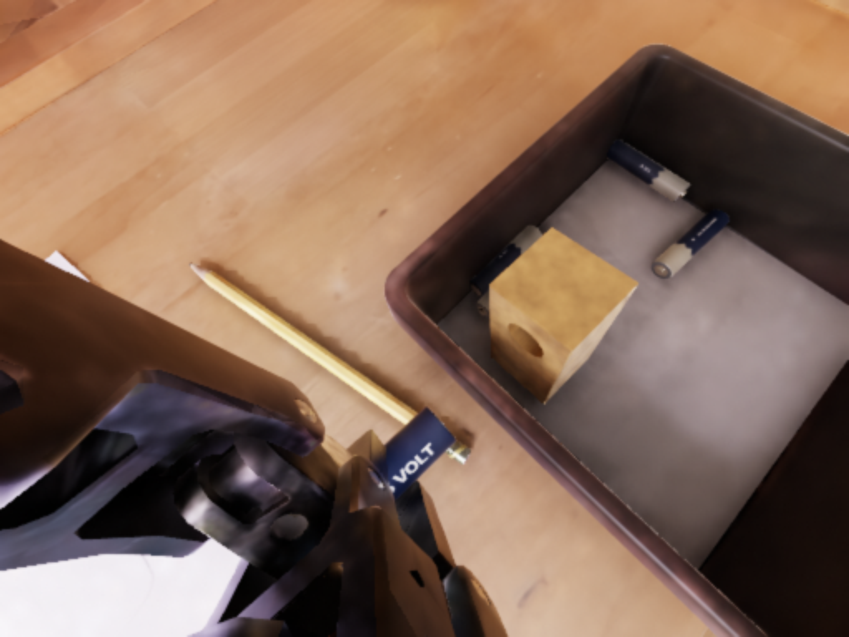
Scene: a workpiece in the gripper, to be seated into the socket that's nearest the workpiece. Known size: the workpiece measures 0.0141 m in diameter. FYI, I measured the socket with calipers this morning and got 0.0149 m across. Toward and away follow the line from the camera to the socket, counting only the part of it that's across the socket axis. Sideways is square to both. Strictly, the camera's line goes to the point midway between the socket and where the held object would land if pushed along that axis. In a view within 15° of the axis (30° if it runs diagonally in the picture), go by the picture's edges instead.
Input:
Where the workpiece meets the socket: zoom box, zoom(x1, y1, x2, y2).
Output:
zoom(330, 270, 620, 560)
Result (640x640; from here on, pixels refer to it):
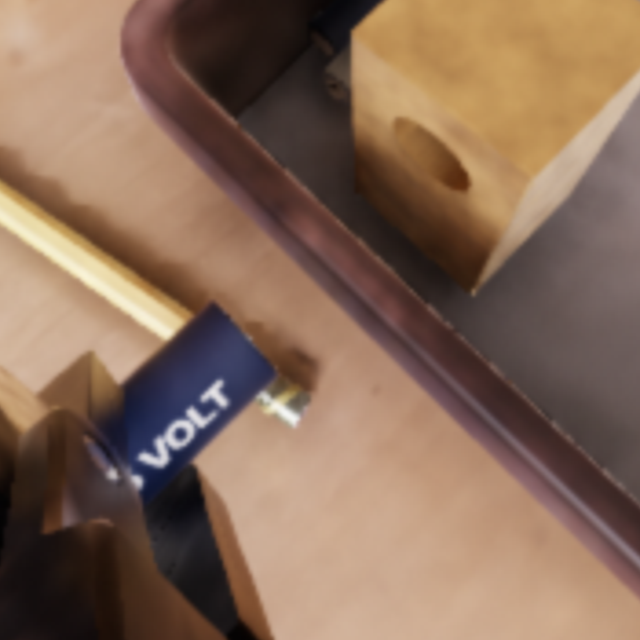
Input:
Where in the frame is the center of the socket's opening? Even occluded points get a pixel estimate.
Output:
(430, 154)
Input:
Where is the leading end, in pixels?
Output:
(246, 335)
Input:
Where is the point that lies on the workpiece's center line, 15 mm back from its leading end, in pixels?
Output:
(166, 411)
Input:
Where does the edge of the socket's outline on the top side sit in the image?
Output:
(393, 119)
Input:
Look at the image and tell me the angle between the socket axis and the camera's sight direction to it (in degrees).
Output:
71
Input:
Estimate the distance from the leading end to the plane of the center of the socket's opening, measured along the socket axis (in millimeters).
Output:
38.2
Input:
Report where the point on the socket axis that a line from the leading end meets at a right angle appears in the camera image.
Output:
(245, 334)
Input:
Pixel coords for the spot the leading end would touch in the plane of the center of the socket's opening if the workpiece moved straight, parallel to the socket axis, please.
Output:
(433, 152)
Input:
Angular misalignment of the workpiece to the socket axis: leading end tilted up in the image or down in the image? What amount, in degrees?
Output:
1° down
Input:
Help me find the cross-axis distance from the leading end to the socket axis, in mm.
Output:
1.6
